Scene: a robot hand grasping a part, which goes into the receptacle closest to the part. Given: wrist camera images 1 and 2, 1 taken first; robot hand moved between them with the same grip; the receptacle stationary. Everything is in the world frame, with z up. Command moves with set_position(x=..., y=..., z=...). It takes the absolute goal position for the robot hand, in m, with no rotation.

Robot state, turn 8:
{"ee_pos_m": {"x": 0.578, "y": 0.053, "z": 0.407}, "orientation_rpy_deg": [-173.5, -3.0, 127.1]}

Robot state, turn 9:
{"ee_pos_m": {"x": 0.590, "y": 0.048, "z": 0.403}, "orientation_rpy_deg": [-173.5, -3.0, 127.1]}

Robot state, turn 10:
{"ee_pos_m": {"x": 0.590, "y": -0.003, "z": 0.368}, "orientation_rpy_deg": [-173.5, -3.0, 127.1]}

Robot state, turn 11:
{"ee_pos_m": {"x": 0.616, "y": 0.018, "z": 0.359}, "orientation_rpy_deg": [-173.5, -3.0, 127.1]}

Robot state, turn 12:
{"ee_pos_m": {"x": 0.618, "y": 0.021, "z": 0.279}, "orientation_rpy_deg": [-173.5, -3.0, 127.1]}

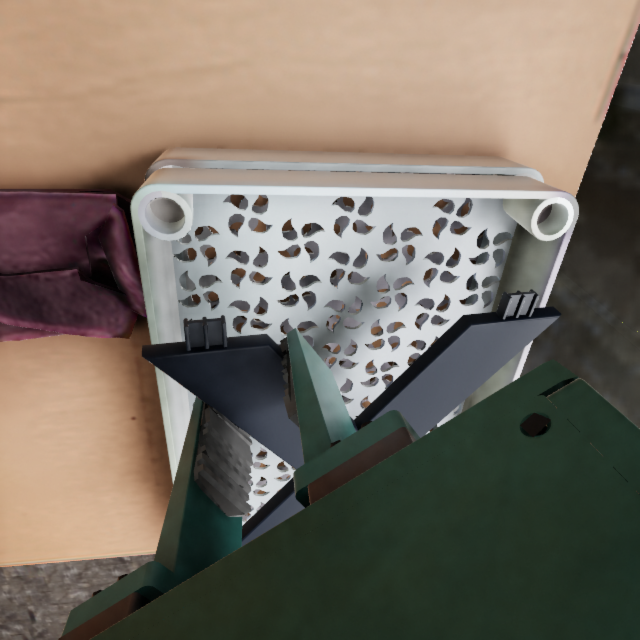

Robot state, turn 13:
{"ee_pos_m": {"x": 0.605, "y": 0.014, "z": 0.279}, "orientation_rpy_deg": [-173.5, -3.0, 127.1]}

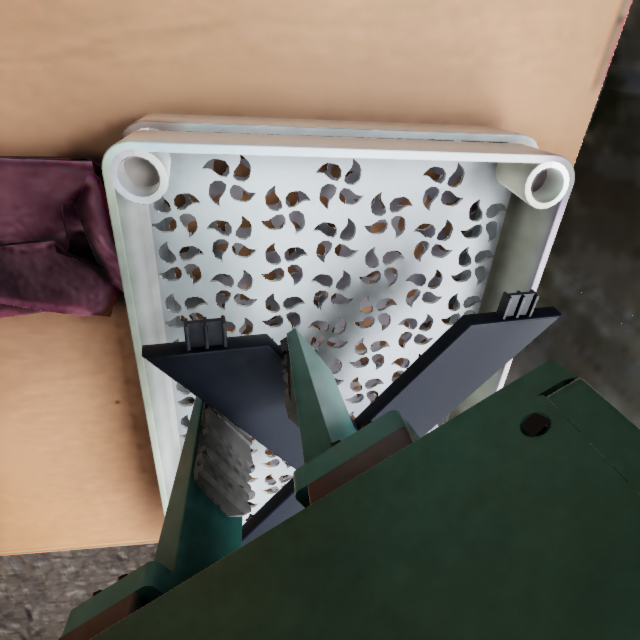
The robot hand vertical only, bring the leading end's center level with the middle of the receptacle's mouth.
set_position(x=0.605, y=0.014, z=0.256)
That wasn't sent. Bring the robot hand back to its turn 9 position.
set_position(x=0.590, y=0.048, z=0.403)
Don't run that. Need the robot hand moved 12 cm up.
set_position(x=0.605, y=0.014, z=0.399)
